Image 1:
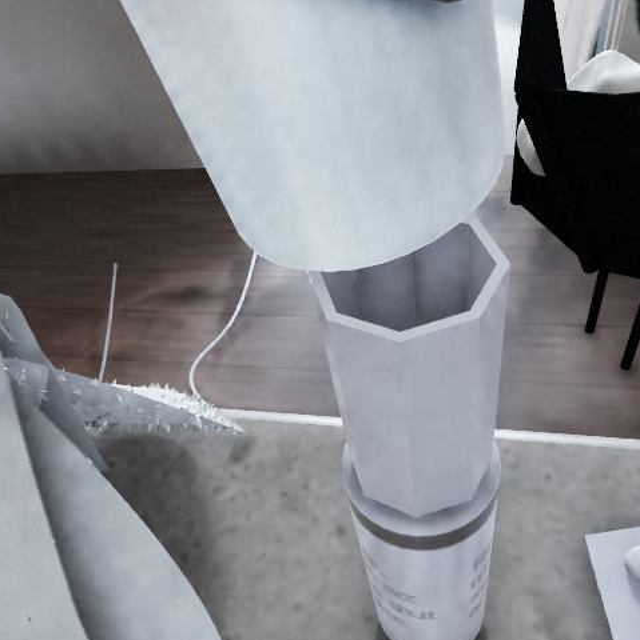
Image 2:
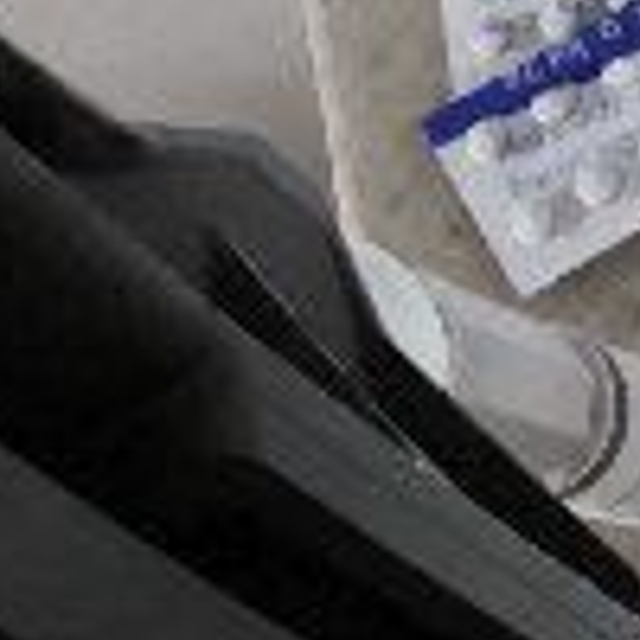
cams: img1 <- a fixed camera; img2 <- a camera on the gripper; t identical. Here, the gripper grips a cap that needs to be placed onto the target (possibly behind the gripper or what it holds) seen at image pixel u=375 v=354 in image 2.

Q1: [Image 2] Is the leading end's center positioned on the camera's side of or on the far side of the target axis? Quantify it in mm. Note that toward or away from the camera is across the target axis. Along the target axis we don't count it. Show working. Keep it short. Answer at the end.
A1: Image 2: leading end at (337, 362), target at (375, 354)
Image 1: leading end at (367, 187), target at (405, 266)
Let g be the gap along the axis, d the offset away from image 2's camera, and s the offset downward in image 2
s ≈ 2.5 mm
In image 2 it looks 3.9 mm out along the axis: 0.5 g + 0.87 d - 0.01 s = 3.9
In image 1 it looks 9.0 mm out along the axis: 0.75 g + 0.49 d + 0.45 s = 9.0
Solving: g = 12.1 mm, d = -2.4 mm
=> Camera's side, 2.4 mm
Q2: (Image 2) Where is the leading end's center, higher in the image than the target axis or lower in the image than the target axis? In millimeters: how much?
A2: Lower, 2.5 mm
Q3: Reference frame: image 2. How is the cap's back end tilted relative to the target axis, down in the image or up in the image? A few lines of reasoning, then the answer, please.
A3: Leading end at (337, 362)
10 mm back along its center line: (297, 359)
If it were straight, that would be at (294, 347)
The difference has a component of 10.6 px down in the image
At about 8.63 px/mm, that's 10.6 / 8.63 = 1.2 mm
Its back end leans asin(1.2 / 10) = 7° that way, so its leading end points up in the image
=> Down
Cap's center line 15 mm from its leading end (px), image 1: (326, 53)
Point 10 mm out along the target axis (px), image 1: (400, 199)
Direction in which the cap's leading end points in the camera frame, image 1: [0.32, 0.61, 0.73]
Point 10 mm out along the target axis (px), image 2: (336, 340)
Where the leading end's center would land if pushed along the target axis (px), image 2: (385, 379)
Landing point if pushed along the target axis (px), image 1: (376, 270)
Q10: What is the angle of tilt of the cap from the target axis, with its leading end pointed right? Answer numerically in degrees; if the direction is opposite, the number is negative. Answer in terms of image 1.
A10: 9
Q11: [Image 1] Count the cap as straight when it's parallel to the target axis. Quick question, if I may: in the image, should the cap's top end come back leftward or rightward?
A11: It should come back 9° rightward.
